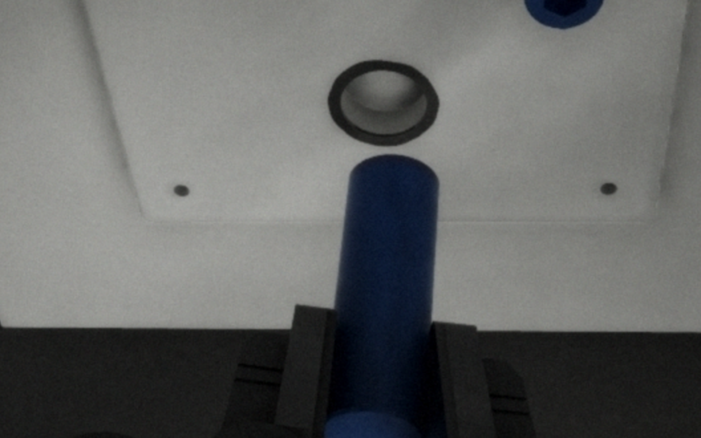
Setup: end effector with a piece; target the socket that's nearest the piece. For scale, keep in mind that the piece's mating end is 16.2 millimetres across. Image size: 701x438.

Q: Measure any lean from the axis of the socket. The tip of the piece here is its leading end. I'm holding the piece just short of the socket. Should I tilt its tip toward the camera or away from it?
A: Away from the camera.
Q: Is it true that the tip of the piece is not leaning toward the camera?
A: No
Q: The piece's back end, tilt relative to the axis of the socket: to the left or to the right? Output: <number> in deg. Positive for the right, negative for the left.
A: -1
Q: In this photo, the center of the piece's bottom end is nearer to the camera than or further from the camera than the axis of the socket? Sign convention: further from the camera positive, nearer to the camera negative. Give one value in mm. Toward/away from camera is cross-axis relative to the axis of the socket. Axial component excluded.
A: -5.7
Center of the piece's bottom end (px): x=394, y=181
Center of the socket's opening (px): x=383, y=104
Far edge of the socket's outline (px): x=381, y=137
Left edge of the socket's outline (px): x=340, y=102
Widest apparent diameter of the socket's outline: 86 px
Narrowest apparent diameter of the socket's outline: 66 px
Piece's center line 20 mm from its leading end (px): x=385, y=274
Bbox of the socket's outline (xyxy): [340, 71, 426, 137]
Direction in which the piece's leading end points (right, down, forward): [0.09, -0.79, 0.61]
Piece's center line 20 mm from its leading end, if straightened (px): x=389, y=264
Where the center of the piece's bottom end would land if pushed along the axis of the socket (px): x=399, y=83
